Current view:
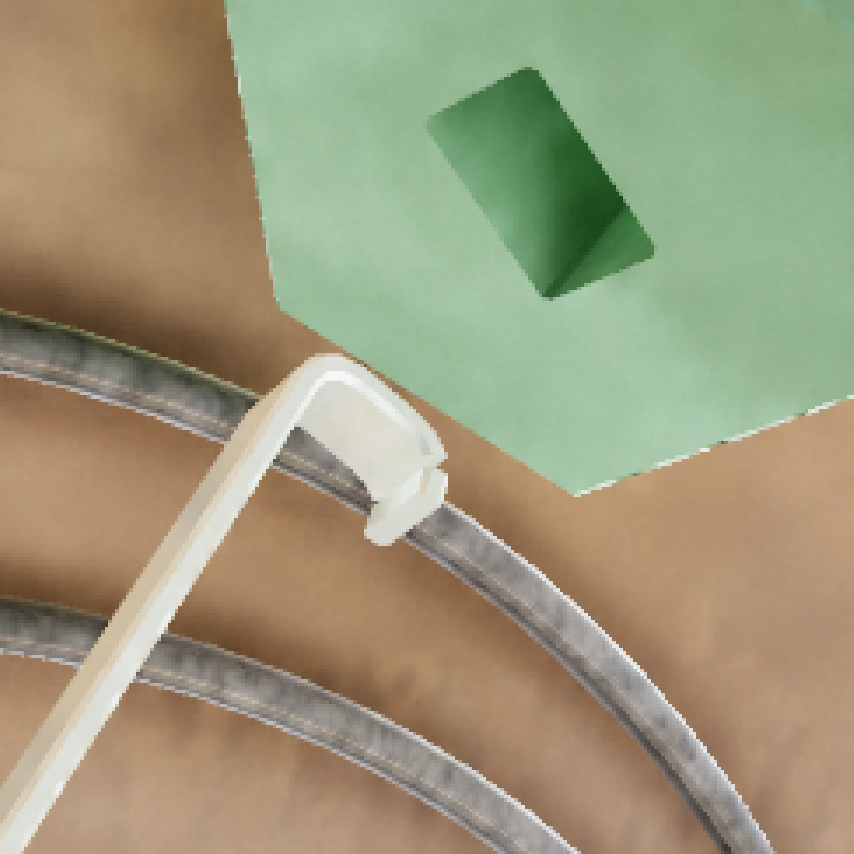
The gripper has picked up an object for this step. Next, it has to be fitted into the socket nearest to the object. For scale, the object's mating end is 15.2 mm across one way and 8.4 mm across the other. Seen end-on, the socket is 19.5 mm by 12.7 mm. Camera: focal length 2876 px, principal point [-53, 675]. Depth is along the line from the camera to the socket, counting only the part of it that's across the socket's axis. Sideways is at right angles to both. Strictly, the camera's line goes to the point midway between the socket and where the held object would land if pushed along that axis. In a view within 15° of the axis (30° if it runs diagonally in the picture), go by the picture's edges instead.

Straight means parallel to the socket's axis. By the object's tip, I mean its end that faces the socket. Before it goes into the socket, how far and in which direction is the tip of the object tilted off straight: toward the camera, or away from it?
3° toward the camera
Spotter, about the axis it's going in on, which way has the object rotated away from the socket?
Counterclockwise
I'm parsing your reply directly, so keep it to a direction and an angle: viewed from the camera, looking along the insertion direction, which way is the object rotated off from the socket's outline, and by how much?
counterclockwise 13°
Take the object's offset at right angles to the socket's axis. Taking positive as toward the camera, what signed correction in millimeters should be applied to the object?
+2.0 mm
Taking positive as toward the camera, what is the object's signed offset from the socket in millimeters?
-2.0 mm
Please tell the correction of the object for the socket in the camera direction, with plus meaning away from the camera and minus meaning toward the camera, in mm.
-2.0 mm
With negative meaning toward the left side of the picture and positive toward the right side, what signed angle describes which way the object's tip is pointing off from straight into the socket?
-6°
